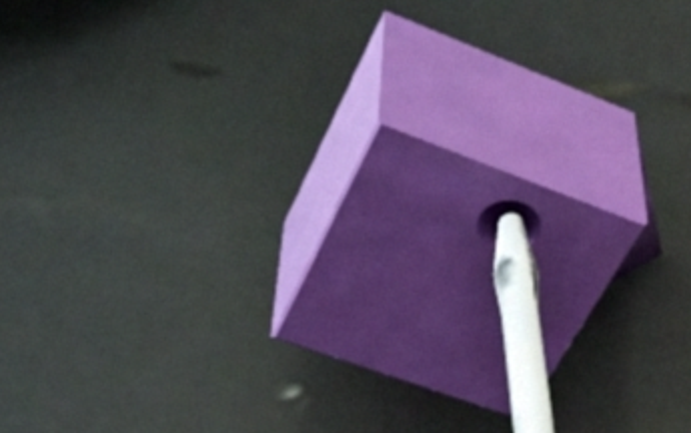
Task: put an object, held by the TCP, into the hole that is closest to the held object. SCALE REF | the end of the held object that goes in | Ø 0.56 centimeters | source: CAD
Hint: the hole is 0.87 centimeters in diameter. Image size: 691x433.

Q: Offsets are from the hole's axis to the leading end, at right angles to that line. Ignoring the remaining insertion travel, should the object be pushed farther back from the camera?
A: Yes.

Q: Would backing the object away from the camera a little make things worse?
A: No

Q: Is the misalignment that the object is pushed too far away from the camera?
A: No

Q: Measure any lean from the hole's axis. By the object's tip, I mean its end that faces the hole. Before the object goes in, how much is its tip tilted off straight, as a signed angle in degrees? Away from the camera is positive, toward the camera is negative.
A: +2°

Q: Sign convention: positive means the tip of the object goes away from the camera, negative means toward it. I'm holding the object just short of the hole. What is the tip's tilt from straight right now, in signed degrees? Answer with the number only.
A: 2

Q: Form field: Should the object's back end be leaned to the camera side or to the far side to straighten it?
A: The back end should be leaned 2° to the far side.

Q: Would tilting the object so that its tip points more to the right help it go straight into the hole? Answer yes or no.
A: yes

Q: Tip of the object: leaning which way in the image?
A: Left

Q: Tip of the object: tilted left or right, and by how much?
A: Left by 3°
